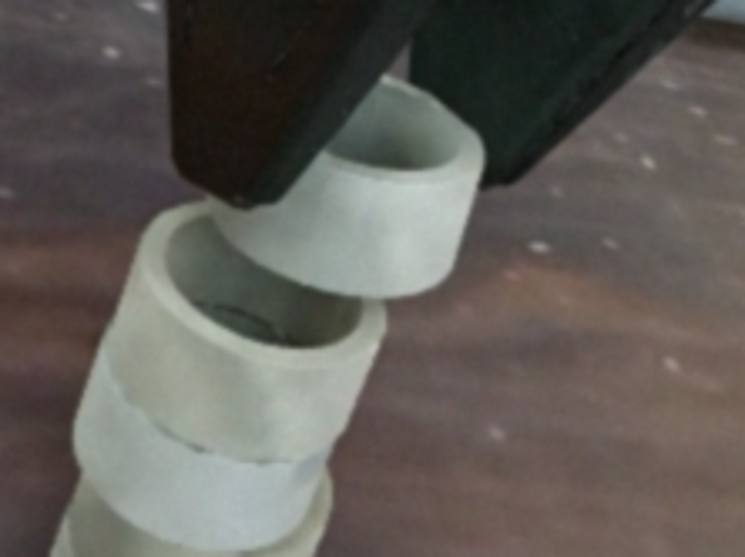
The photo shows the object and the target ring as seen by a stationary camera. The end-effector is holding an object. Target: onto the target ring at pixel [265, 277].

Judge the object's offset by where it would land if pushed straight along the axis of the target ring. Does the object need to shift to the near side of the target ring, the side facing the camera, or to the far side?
near
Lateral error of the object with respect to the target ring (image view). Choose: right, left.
Right
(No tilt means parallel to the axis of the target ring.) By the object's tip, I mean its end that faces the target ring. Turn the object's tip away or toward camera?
away
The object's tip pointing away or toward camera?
toward
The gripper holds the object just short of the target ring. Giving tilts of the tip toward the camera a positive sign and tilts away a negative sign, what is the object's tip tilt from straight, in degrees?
+4°
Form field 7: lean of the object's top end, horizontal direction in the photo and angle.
Left, 4°
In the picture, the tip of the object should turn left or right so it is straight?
left
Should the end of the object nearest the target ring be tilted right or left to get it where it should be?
left
